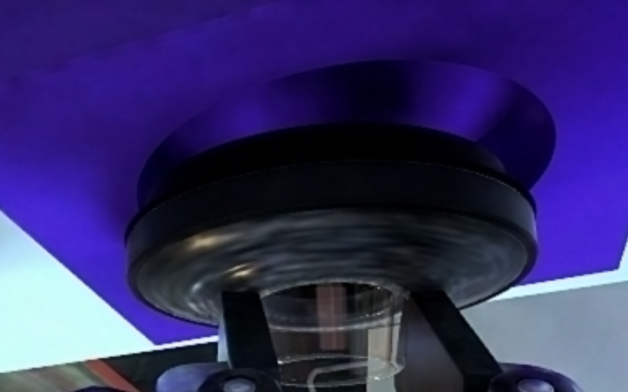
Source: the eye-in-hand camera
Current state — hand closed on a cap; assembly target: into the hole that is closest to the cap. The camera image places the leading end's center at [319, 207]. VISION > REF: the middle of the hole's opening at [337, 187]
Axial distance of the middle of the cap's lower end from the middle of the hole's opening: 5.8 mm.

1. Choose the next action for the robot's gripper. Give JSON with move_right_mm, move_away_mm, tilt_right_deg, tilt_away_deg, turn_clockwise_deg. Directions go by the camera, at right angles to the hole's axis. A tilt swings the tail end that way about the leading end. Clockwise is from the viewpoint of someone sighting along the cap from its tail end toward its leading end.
{"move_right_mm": 4.1, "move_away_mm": 3.6, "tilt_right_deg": 4, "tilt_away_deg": -4, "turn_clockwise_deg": 0}
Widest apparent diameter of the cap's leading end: 362 px
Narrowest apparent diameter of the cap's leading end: 141 px
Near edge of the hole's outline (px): [324, 66]
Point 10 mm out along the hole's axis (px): [343, 231]
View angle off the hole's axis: 62 degrees
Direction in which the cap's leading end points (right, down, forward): [0.00, -0.96, 0.27]
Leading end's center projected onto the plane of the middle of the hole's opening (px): [316, 182]
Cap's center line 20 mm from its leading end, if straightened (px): [331, 300]
